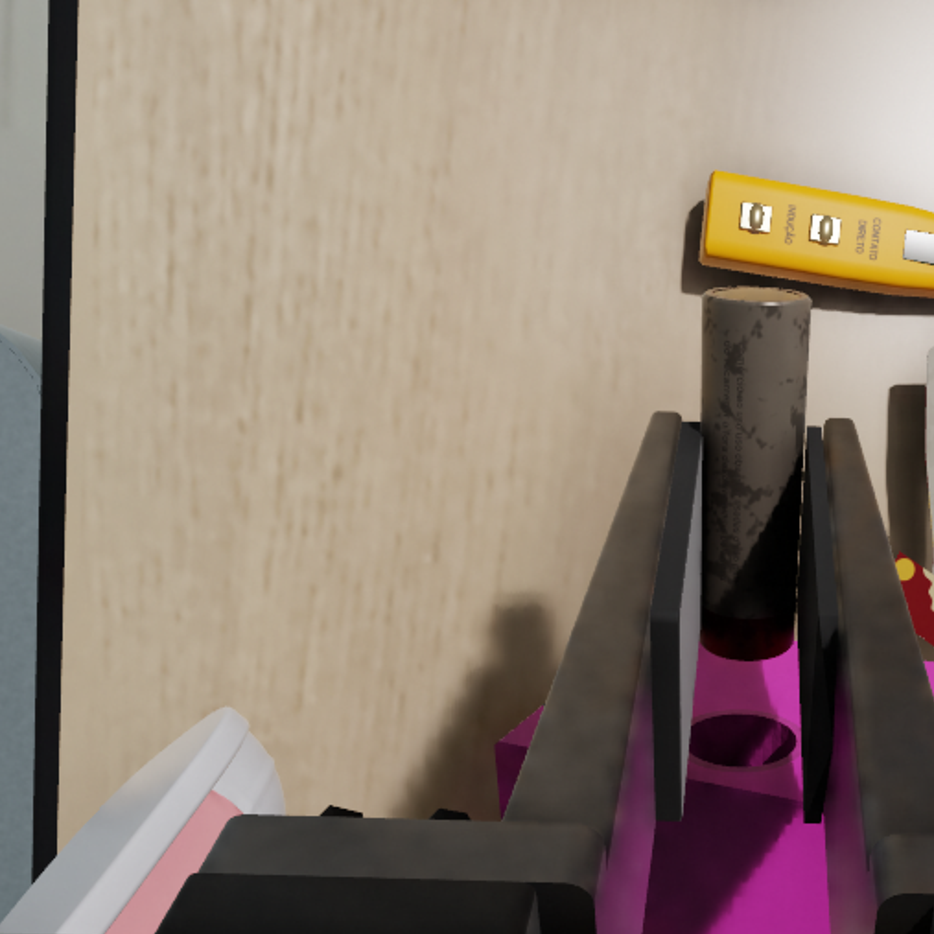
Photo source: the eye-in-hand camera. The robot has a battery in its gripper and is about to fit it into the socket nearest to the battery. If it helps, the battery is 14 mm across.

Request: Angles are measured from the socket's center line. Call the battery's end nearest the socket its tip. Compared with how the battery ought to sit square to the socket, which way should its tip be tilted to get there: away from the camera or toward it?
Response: Toward it

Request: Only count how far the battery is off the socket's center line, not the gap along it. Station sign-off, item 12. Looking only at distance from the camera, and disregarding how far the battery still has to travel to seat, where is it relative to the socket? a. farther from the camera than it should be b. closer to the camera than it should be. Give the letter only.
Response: a

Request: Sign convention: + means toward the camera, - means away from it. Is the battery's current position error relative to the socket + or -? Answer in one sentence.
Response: The error is -.

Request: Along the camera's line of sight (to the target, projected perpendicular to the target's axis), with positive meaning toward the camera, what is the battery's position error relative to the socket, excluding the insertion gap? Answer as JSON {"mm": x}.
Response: {"mm": -2.0}

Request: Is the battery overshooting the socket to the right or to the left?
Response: right
